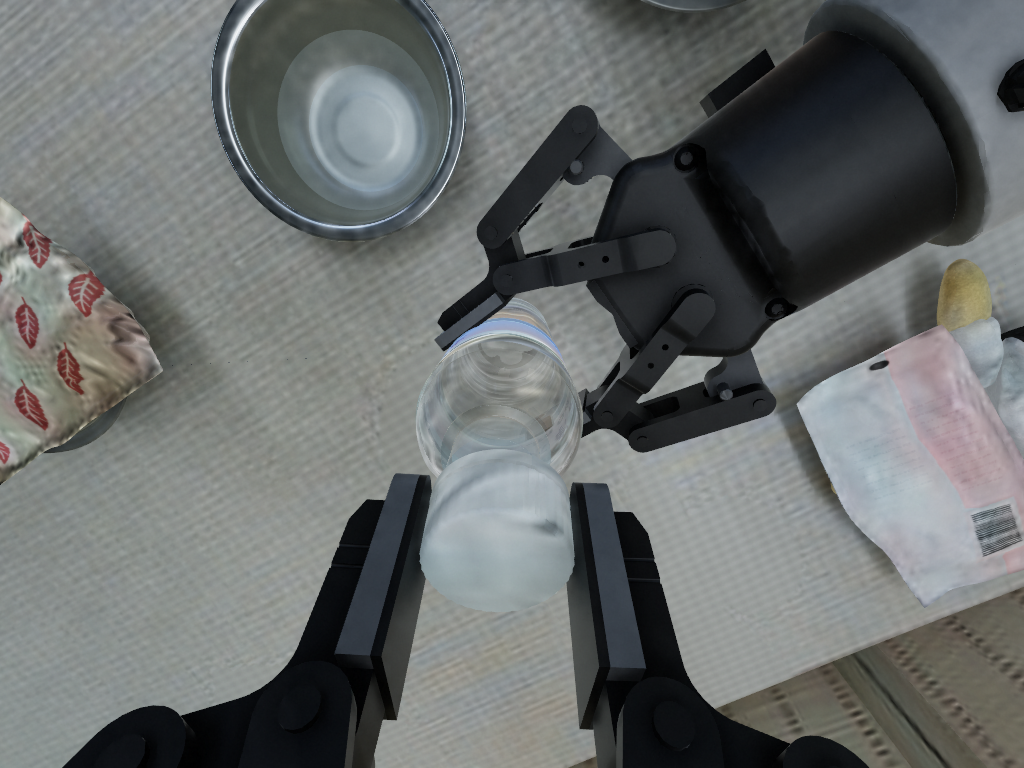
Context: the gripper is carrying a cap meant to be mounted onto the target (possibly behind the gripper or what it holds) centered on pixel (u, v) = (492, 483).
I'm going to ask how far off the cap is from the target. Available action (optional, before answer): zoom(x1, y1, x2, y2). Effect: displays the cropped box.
zoom(430, 350, 670, 590)
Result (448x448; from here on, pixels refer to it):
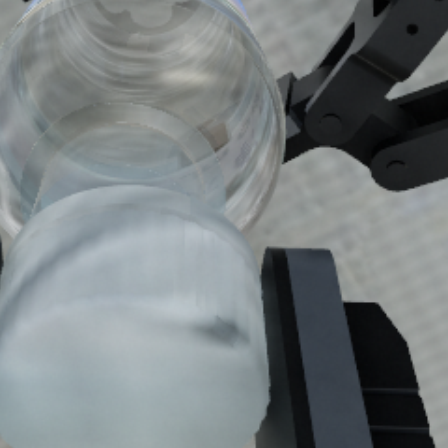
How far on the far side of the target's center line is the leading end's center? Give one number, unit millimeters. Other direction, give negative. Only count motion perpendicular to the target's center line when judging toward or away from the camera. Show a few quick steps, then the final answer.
Leading end at x=131, y=287, target at x=117, y=249
Gap along the axis ≈ 14.9 mm
Pushed straight on, it lands at x=135, y=231
Its miss has a component of 19.8 px toward the camera
Scale that way ≈ 6.78 px/mm
Offset = 19.8 / 6.78 = 2.9 mm
Final answer: -2.9
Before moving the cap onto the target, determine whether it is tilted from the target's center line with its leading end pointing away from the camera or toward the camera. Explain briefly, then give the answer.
If it were straight, the cap would be seen about 30° from end-on
It's seen about 46° from end-on
Its back end leans 46 - 30 = 16° away from the camera, so its leading end points toward the camera
Final answer: toward
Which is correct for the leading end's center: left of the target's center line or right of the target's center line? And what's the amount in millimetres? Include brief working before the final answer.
Leading end at x=131, y=287, target at x=117, y=249
Gap along the axis ≈ 14.9 mm
Pushed straight on, it lands at x=135, y=231
Its miss has a component of 16.6 px right
Scale that way ≈ 7.43 px/mm
Offset = 16.6 / 7.43 = 2.2 mm
Final answer: right, 2.2 mm
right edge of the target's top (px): x=210, y=258
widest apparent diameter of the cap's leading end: 258 px
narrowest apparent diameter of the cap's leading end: 189 px
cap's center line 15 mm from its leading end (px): x=127, y=394
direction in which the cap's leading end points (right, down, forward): [0.01, -0.52, 0.86]
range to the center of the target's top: 12.1 cm
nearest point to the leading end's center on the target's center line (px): x=110, y=307
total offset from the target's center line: 3.7 mm
